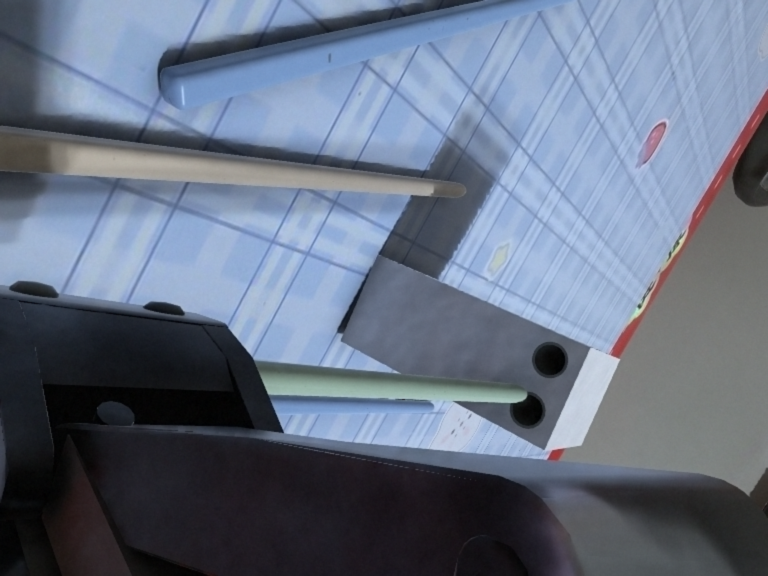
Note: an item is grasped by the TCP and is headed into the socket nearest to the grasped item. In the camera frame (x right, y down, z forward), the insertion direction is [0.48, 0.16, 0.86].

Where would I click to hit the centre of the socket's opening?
(527,410)

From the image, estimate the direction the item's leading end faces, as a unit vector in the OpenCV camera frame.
[0.72, 0.14, 0.68]

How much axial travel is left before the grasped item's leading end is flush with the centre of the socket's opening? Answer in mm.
2.0 mm

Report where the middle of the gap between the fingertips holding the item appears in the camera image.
(10,363)

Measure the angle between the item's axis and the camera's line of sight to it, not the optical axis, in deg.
35 degrees

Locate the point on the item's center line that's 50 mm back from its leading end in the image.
(399,386)

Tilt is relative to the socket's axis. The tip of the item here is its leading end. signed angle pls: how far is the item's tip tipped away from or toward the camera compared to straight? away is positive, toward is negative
-18°

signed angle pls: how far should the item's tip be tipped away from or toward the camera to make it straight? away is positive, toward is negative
+18°

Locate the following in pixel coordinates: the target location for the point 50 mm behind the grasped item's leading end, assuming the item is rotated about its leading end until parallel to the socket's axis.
(457,387)

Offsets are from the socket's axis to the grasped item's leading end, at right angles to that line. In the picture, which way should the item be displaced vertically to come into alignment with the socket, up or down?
Down

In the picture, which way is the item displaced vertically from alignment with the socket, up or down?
Up

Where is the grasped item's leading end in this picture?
(525,394)

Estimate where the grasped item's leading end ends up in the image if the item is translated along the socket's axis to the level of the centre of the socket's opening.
(527,394)
